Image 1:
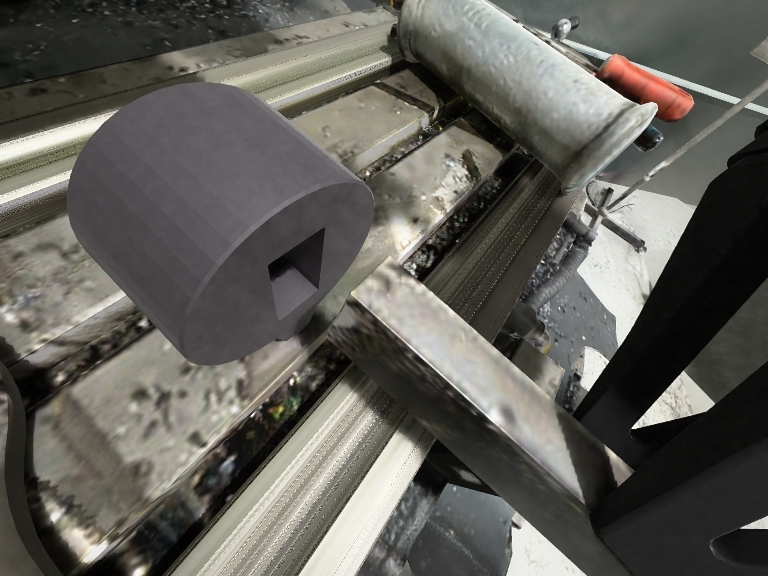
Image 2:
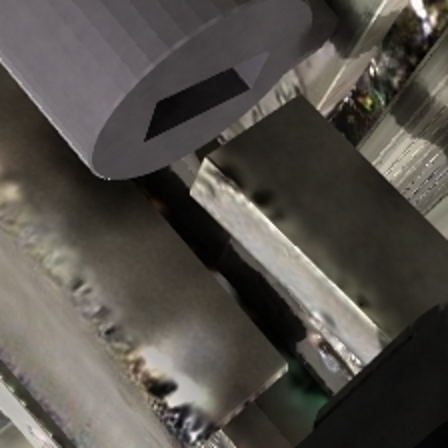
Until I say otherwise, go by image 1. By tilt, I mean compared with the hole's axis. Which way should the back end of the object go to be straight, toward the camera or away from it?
Toward the camera, by 5.7°.
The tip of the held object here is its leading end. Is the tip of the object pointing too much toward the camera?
Yes
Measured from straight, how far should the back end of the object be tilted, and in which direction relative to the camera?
5.7°, toward the camera
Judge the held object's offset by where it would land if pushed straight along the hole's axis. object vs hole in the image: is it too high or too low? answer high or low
high
